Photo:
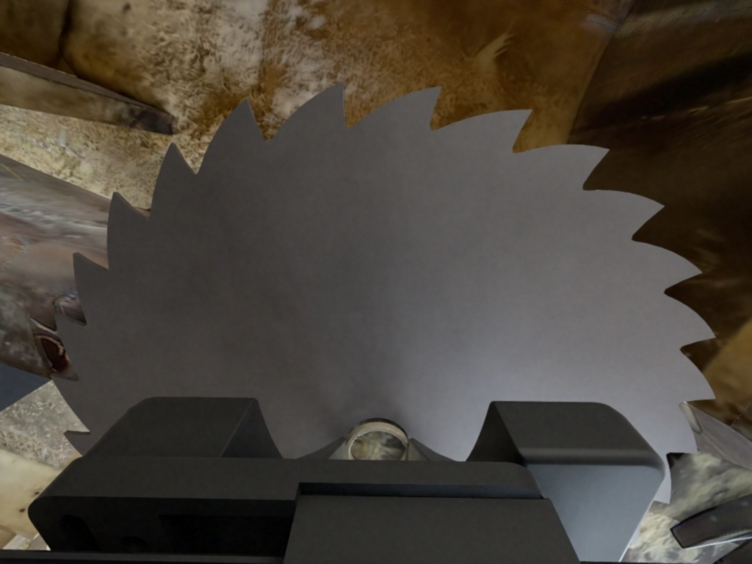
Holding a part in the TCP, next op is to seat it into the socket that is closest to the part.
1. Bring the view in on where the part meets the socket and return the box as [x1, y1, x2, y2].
[300, 360, 430, 490]
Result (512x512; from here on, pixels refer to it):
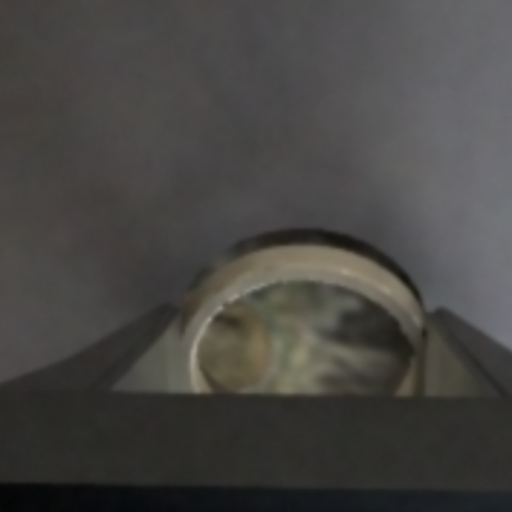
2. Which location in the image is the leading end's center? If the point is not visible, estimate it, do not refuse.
x=303, y=348
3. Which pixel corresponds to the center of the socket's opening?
x=303, y=329
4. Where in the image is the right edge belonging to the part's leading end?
x=431, y=351
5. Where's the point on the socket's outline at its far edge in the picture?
x=301, y=426
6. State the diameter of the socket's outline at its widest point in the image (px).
248 px
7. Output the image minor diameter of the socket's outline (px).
196 px
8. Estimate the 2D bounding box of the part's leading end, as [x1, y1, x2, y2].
[177, 243, 431, 446]
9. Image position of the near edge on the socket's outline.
x=304, y=227
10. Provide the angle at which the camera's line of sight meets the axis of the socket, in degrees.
44.9 degrees
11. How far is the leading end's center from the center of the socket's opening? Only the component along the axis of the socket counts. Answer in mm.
4.8 mm
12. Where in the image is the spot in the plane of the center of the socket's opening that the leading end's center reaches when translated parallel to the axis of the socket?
x=304, y=316
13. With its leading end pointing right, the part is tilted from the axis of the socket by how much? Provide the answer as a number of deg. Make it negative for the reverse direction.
0.2
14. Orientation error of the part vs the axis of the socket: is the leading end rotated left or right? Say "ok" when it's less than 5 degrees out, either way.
ok
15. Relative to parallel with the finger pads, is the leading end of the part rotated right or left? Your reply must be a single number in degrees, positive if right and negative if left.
0.0
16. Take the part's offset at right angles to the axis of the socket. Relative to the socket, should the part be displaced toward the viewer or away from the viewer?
Away from the viewer
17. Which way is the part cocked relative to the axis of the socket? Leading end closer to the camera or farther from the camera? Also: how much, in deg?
farther, 0.4 degrees
